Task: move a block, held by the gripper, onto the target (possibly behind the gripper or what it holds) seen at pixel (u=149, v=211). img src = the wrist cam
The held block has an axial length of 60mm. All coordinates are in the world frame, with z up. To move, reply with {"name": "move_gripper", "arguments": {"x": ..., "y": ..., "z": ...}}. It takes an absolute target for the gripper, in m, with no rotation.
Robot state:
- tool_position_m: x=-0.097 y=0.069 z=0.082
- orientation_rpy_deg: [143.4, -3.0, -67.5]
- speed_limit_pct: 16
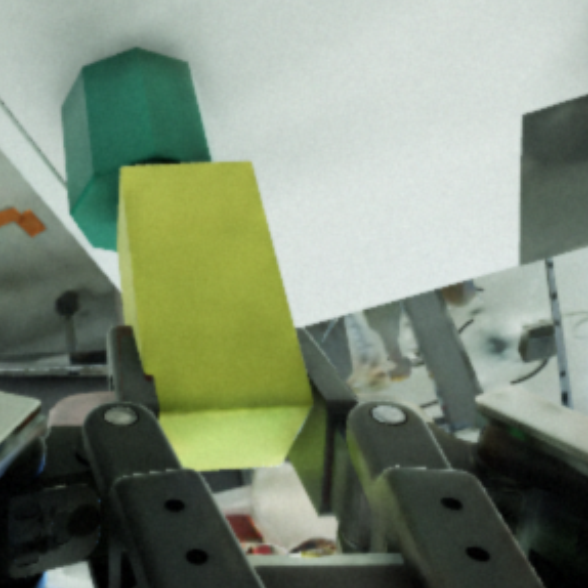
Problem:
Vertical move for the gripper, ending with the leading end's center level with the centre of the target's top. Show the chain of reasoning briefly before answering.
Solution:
Now at x=-0.097 y=0.069 z=0.082
Move by x=0.000 y=0.000 z=-0.004
x: -0.097 + 0.000 = -0.097
y: 0.069 + 0.000 = 0.069
z: 0.082 - 0.004 = 0.078
=> {"name": "move_gripper", "arguments": {"x": -0.097, "y": 0.069, "z": 0.078}}
